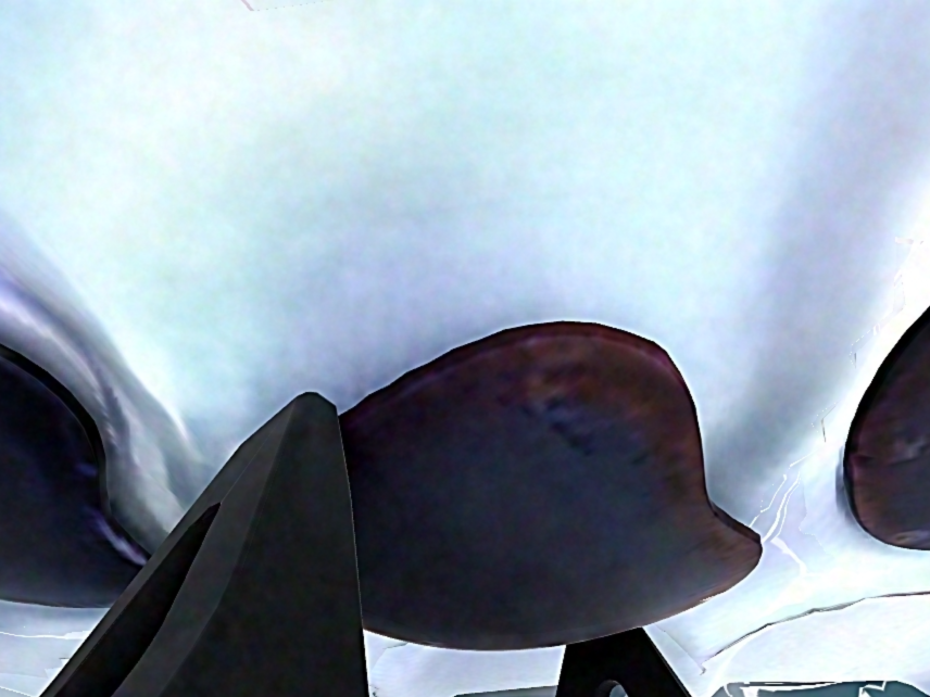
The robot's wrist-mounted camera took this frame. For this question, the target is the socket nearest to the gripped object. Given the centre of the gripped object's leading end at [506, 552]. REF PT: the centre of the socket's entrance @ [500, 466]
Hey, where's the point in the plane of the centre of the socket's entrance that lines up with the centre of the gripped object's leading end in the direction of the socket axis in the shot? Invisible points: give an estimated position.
[505, 518]
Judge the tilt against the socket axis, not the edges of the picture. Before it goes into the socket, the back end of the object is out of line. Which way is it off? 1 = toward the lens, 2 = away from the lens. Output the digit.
2
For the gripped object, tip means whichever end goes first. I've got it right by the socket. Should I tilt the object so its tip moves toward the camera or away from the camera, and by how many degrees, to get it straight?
Tip away from the camera, 7.5°
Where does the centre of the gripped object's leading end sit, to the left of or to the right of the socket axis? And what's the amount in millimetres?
Right, 0.7 mm
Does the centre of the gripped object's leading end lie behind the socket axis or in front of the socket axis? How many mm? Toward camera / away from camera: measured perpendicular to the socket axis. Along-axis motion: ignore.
Behind, 12.6 mm
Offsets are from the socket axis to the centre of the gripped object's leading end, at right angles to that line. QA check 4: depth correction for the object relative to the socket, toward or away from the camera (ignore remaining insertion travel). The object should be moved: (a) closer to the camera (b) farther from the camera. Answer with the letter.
a
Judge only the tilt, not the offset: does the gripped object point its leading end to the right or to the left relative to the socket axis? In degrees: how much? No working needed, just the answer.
Left, 0.3°
